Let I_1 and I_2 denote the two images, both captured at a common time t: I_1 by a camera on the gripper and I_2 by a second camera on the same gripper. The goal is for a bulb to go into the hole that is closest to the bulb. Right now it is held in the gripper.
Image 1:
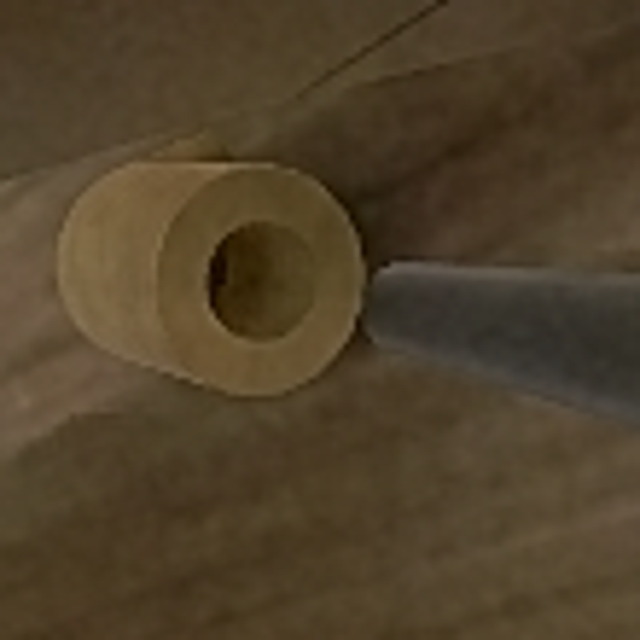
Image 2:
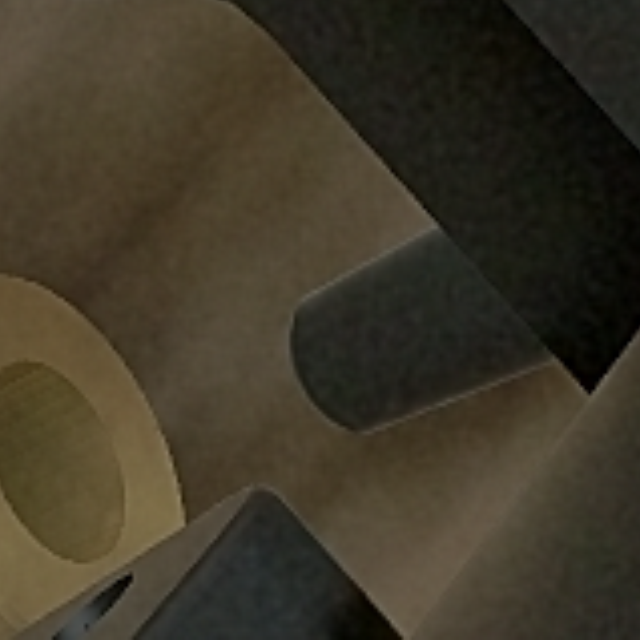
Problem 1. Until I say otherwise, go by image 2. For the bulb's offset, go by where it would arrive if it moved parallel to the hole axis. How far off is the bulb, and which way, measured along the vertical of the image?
1.7 mm toward the bottom
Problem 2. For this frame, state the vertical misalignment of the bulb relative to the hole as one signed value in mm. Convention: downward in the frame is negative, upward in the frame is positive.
-1.7 mm
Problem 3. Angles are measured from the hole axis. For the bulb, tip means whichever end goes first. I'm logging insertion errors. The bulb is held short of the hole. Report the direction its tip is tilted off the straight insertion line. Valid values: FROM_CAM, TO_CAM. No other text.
TO_CAM
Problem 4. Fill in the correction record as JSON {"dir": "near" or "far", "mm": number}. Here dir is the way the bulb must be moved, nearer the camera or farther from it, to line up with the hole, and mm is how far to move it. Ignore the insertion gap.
{"dir": "near", "mm": 5.2}
